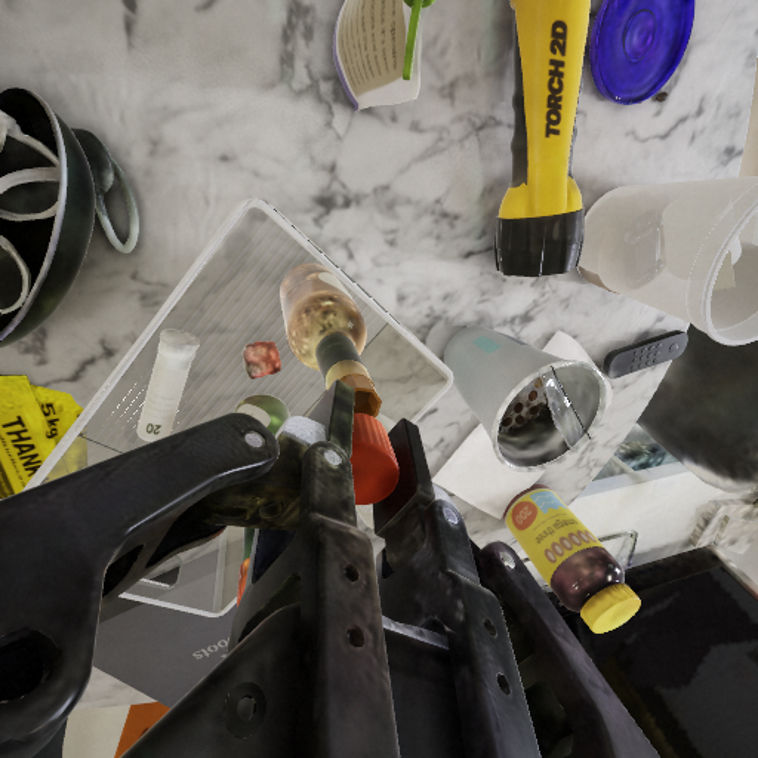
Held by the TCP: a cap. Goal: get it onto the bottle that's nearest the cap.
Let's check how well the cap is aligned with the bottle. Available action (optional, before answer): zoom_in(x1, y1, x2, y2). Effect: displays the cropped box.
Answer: zoom_in(250, 340, 440, 530)
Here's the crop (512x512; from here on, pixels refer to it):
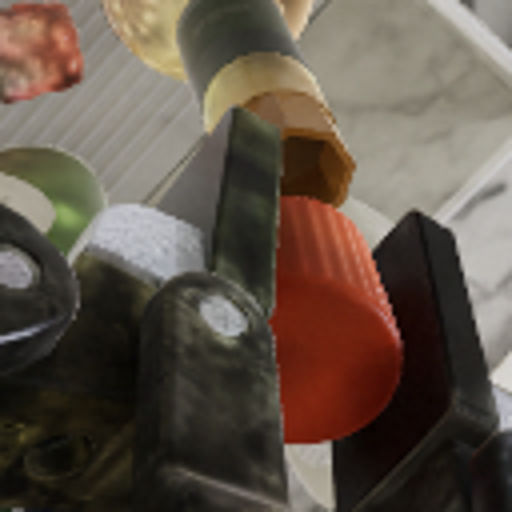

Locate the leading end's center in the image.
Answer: (285, 272)

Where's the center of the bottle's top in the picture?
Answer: (296, 179)

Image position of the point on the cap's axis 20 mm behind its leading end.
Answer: (297, 374)

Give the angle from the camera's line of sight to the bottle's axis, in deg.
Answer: 34.6 degrees

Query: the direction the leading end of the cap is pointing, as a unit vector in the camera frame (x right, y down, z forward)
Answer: [-0.12, -0.42, 0.90]

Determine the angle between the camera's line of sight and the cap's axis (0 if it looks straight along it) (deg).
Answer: 34.5 degrees

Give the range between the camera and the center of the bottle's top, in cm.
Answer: 15.4 cm

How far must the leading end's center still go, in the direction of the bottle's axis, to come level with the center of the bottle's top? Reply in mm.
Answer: 24.9 mm

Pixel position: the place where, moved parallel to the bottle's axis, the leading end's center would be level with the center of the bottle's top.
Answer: (250, 173)

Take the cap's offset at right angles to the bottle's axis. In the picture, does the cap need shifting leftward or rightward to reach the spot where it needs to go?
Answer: It needs shifting rightward.

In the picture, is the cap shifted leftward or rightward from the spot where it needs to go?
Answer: It's shifted leftward.

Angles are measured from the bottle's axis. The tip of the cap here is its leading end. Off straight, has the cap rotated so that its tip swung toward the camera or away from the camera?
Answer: Away from the camera

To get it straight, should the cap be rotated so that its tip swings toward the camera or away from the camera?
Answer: Toward the camera

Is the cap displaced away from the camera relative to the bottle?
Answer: No

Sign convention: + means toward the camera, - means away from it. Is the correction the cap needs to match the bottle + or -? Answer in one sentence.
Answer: The correction is -.

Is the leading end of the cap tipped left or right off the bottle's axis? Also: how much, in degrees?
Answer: Right, 7.3 degrees

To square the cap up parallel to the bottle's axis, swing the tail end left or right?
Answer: Right
